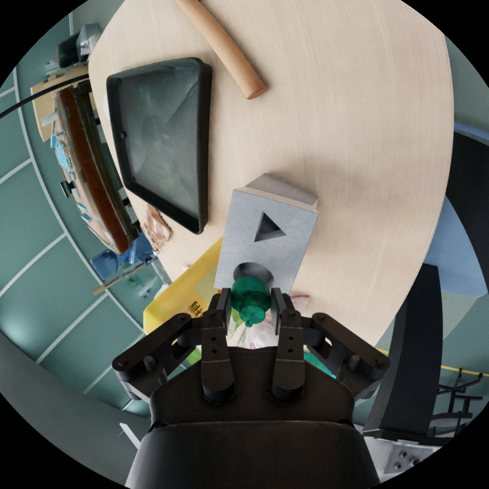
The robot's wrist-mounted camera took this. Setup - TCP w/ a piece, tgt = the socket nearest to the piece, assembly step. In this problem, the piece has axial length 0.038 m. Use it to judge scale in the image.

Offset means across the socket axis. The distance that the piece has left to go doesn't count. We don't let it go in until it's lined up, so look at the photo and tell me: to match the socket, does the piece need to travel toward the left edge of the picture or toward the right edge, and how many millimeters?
Toward the left edge, 1.6 mm

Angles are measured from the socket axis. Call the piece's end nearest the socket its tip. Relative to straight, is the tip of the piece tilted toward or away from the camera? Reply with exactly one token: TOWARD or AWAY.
AWAY

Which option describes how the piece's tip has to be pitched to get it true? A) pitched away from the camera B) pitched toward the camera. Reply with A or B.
B

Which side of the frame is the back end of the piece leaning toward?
Right

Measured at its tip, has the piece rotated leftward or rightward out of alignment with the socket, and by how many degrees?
Leftward, 12°

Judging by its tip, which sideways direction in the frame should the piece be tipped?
Right

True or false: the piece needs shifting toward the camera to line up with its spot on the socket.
True
